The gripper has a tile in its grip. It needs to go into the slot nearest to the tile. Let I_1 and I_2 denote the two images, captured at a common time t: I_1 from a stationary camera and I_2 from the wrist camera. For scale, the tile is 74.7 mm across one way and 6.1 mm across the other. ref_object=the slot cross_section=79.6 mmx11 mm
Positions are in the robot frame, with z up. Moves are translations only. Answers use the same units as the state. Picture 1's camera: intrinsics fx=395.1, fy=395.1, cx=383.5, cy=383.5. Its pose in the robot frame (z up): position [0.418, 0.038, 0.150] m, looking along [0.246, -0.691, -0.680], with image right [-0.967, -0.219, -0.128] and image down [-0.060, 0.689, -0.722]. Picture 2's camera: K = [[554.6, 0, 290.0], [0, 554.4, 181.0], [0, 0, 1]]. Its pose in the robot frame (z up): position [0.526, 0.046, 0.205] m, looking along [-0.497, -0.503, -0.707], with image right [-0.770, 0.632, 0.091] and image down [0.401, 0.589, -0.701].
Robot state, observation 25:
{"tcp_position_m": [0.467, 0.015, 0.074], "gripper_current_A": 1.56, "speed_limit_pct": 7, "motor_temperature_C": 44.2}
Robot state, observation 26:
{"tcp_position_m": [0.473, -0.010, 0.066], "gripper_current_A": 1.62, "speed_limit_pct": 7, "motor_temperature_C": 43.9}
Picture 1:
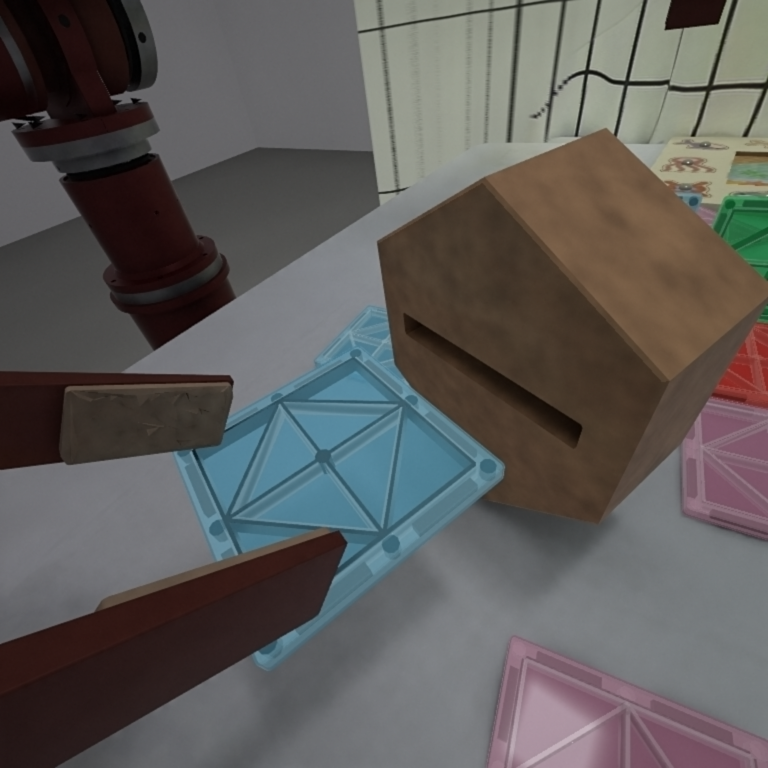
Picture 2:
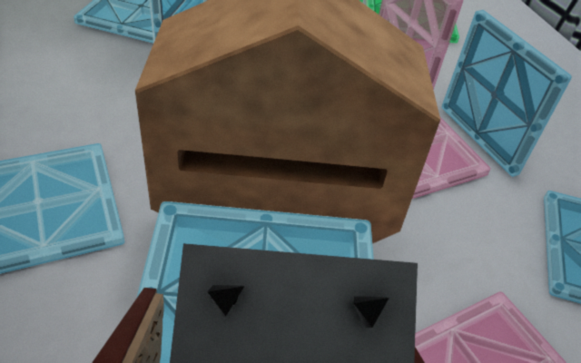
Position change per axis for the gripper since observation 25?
[0.006, -0.025, -0.008]

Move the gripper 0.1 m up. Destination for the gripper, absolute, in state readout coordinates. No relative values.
[0.473, -0.010, 0.166]
